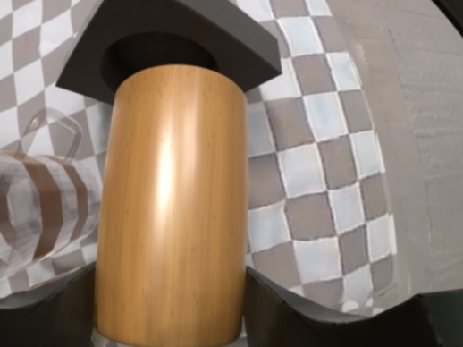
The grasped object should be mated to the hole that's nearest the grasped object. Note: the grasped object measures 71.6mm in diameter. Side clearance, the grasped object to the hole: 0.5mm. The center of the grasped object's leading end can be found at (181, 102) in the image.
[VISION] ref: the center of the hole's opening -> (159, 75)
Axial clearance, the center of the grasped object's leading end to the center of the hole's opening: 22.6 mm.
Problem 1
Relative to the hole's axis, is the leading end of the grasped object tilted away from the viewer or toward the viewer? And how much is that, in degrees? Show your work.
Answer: If it were straight, the grasped object would be seen about 55° from end-on
It's seen about 59° from end-on
Its back end leans 59 - 55 = 4° away from the viewer, so its leading end points toward the viewer
Answer: 4° toward
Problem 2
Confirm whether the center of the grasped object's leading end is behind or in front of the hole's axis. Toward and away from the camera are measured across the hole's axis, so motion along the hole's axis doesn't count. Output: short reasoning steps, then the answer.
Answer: Leading end at (181, 102), hole at (159, 75)
Gap along the axis ≈ 22.6 mm
Pushed straight in, it lands at (184, 72)
Its miss has a component of 5.8 px toward the viewer
Scale that way ≈ 1.05 px/mm
Offset = 5.8 / 1.05 = 5.5 mm
Answer: in front
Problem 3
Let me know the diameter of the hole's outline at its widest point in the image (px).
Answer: 121
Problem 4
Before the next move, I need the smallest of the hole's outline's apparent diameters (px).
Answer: 75
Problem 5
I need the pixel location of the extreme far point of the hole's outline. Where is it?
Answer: (156, 107)
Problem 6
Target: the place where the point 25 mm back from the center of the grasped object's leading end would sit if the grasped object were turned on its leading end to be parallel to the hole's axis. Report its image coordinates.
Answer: (177, 141)
